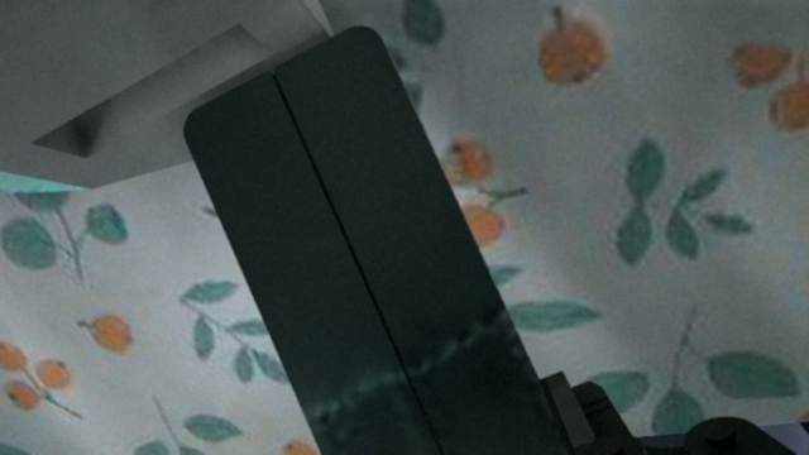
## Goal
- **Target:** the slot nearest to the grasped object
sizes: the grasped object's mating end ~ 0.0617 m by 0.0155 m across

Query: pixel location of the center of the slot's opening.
[155, 97]

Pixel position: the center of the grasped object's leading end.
[281, 76]

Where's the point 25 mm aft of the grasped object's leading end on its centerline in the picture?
[316, 155]

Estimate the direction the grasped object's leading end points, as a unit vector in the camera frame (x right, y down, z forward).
[-0.41, -0.91, 0.05]

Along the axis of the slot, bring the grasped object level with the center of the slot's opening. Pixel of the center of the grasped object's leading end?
[274, 61]

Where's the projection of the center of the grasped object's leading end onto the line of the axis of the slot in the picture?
[161, 113]

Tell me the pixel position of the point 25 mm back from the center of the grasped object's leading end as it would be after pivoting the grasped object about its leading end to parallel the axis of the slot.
[314, 152]

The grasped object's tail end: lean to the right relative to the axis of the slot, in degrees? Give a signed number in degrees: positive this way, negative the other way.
+1

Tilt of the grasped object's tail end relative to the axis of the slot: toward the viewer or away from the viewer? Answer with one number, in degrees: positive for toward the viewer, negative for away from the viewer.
-6

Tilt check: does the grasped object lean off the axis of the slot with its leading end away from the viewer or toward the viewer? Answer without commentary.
toward

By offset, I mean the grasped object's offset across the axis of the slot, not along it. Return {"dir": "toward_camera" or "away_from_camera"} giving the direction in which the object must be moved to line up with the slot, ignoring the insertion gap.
{"dir": "toward_camera"}

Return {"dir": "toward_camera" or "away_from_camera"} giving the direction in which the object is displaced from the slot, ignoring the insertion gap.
{"dir": "away_from_camera"}

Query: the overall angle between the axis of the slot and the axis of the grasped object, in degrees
6°
